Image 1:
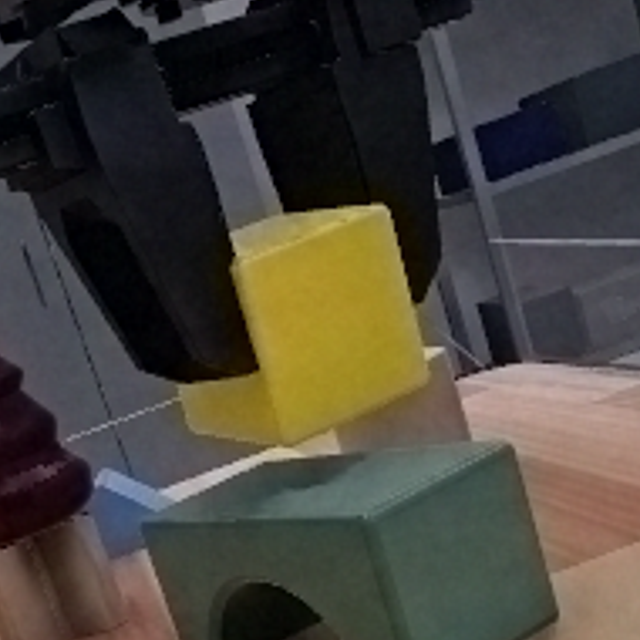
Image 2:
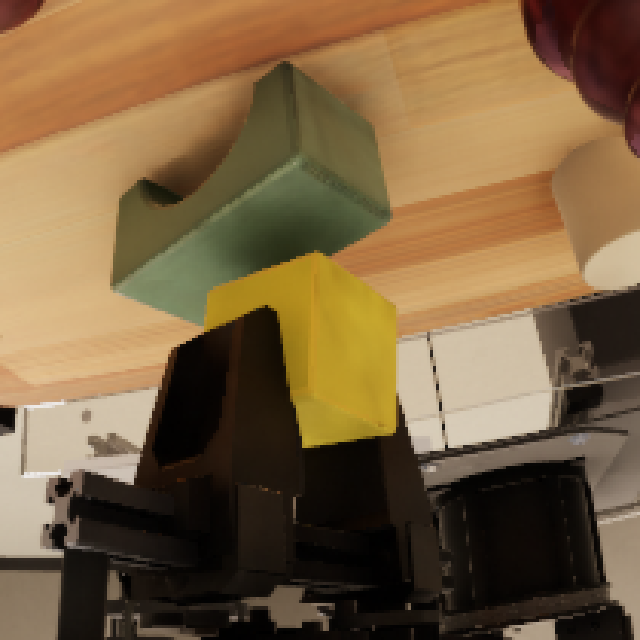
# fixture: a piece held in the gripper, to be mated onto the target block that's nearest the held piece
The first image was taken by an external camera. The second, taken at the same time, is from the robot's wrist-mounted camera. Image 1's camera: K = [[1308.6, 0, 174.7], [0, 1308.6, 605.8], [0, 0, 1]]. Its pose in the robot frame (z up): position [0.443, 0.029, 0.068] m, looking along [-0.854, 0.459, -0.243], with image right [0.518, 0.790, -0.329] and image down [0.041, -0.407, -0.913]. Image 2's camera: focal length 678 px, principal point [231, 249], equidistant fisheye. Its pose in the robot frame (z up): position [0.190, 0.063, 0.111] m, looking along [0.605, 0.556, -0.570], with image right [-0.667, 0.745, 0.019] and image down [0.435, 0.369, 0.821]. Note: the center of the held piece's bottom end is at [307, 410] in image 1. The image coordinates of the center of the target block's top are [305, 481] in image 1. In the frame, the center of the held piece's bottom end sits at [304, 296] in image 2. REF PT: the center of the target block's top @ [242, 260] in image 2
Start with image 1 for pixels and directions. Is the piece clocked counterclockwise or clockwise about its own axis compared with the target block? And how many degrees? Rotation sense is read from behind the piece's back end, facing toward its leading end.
Clockwise, 5°
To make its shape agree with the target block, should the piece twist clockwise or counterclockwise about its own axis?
Counterclockwise
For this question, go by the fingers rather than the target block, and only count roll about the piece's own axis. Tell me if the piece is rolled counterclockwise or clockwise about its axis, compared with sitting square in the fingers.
Clockwise
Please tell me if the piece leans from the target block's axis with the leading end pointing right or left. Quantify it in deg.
Left, 3°
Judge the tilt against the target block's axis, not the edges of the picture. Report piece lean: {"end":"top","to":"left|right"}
{"end":"top","to":"right"}
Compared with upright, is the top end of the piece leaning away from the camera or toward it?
toward
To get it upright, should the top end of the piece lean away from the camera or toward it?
away
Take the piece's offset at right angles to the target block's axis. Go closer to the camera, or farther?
Closer.
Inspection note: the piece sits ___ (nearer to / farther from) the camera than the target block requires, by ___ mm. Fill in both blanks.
Farther from, 12 mm
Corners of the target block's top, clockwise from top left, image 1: [132, 520], [264, 458], [514, 434], [362, 513]
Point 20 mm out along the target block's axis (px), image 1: [265, 358]
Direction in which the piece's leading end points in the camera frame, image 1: [0.28, 0.89, 0.37]
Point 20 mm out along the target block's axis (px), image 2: [245, 342]
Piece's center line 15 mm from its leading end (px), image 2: [301, 362]
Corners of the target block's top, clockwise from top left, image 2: [107, 292], [296, 156], [396, 222], [204, 331]
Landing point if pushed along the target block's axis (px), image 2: [301, 261]
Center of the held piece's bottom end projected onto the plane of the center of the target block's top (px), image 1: [324, 460]
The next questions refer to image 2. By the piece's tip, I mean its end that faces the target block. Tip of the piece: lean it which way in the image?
Left
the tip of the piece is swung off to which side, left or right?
right
